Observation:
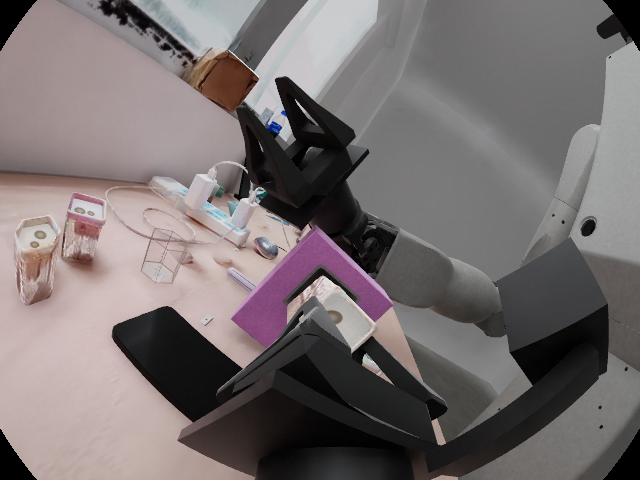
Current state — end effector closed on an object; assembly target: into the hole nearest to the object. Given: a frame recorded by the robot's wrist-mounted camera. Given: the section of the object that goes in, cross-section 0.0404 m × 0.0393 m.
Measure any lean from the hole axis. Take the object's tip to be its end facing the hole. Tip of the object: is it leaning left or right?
Left.
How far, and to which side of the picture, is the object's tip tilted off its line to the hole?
10° to the left
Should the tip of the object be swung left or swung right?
It should be swung right.
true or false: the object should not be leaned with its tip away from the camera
true
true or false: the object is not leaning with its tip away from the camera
false
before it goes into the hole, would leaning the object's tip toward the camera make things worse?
no
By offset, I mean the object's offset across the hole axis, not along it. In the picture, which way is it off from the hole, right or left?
left
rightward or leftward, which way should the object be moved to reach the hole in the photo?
rightward
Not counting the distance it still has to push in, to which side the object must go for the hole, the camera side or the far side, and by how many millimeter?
To the far side, 7.4 mm.
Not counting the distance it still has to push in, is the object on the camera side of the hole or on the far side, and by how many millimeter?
On the camera side, 7.4 mm.
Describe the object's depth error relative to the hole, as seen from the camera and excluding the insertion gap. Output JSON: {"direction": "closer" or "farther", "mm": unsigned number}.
{"direction": "closer", "mm": 7.4}
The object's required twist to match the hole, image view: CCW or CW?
CCW
